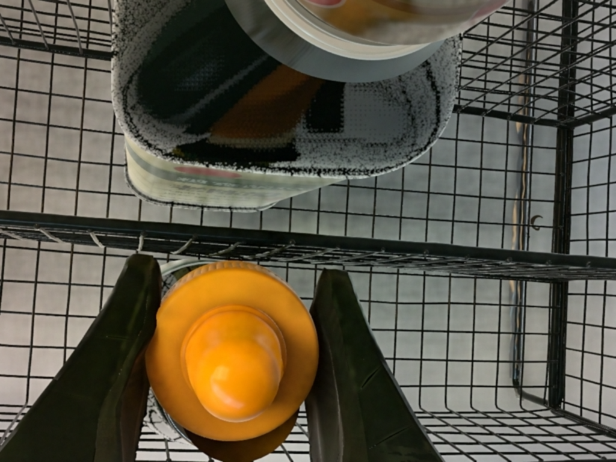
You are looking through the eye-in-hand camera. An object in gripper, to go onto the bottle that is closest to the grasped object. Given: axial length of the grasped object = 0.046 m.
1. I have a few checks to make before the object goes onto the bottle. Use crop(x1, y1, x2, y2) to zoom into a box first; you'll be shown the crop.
crop(40, 92, 410, 462)
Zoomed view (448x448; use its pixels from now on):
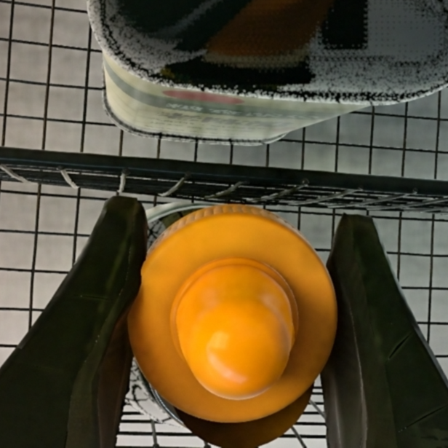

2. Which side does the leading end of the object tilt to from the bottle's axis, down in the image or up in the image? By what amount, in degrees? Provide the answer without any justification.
0 deg

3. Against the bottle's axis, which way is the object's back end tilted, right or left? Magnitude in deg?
6 deg left

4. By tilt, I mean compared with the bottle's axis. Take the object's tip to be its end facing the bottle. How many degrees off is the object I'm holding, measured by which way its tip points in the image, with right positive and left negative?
6°

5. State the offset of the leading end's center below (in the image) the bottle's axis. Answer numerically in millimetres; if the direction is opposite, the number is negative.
-13.4

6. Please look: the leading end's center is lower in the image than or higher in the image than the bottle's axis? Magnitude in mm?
13.4 mm higher

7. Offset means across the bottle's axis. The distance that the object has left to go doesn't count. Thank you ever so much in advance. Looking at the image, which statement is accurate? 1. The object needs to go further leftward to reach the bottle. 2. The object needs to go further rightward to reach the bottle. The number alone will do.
2

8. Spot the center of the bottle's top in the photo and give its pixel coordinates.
(243, 374)

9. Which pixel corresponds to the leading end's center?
(231, 300)

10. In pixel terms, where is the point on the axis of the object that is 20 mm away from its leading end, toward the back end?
(235, 320)

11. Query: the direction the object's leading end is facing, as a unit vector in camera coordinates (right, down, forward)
[-0.14, 0.02, 0.99]

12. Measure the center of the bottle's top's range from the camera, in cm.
14.8 cm

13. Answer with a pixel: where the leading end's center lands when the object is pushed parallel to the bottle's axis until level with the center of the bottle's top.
(227, 296)

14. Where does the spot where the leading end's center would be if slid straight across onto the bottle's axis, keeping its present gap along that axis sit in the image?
(248, 381)
